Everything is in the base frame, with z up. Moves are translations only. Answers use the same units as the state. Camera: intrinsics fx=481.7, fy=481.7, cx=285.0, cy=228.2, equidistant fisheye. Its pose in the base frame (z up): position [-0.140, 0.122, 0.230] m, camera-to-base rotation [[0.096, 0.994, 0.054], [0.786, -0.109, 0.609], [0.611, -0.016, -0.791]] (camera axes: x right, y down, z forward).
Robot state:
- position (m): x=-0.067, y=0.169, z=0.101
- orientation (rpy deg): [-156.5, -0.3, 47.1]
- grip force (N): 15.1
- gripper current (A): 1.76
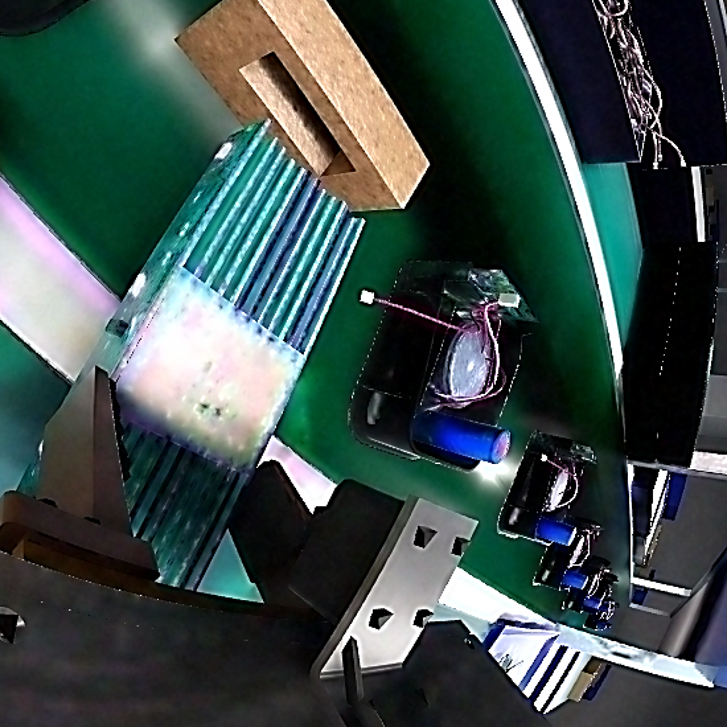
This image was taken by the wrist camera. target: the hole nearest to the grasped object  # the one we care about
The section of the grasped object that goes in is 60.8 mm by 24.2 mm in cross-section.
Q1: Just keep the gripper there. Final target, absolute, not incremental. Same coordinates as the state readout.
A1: x=-0.067, y=0.169, z=0.101
